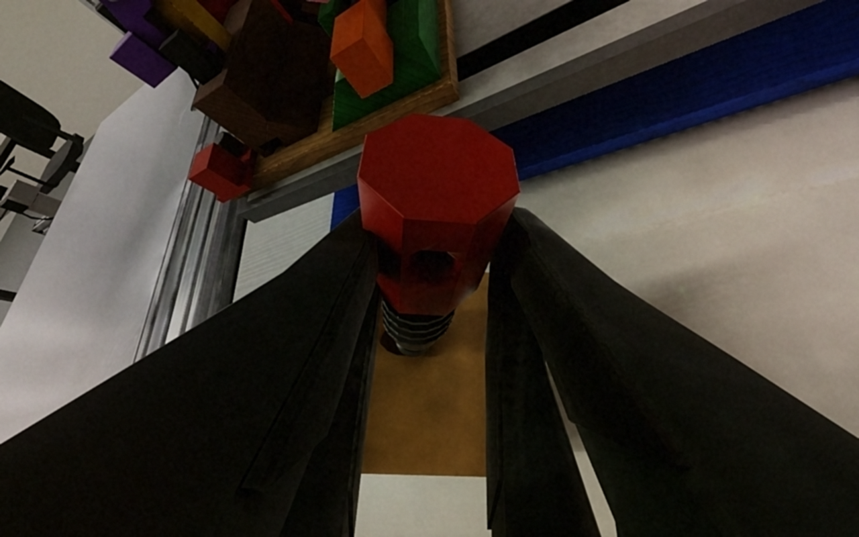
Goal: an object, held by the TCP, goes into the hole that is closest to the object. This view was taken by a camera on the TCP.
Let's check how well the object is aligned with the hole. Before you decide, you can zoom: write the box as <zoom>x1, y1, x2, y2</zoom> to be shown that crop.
<zoom>280, 160, 550, 430</zoom>
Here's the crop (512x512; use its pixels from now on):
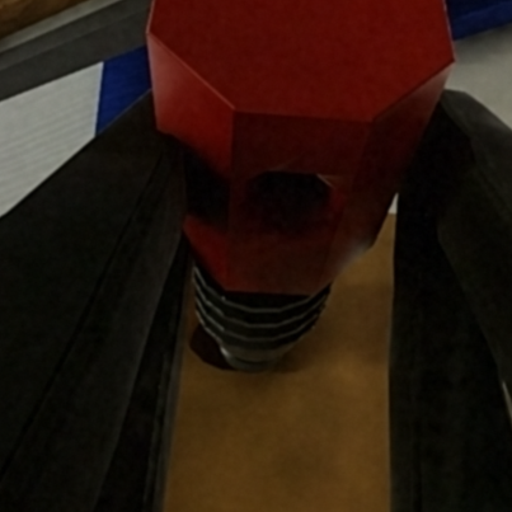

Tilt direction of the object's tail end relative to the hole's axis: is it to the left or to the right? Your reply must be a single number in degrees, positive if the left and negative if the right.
-1

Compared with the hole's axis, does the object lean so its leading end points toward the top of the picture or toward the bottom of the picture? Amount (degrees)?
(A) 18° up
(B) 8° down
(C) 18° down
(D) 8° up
B

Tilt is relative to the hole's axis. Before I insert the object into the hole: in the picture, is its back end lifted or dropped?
Lifted

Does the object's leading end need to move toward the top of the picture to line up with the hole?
yes

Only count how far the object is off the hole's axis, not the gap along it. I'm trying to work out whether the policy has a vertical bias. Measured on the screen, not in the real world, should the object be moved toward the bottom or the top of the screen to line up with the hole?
Top
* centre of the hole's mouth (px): (236, 314)
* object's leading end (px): (252, 342)
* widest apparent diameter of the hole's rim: 112 px
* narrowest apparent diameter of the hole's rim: 108 px
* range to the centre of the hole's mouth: 12.0 cm
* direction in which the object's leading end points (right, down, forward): [-0.10, 0.54, 0.83]
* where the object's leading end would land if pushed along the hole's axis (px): (251, 344)
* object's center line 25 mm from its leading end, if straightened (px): (258, 306)
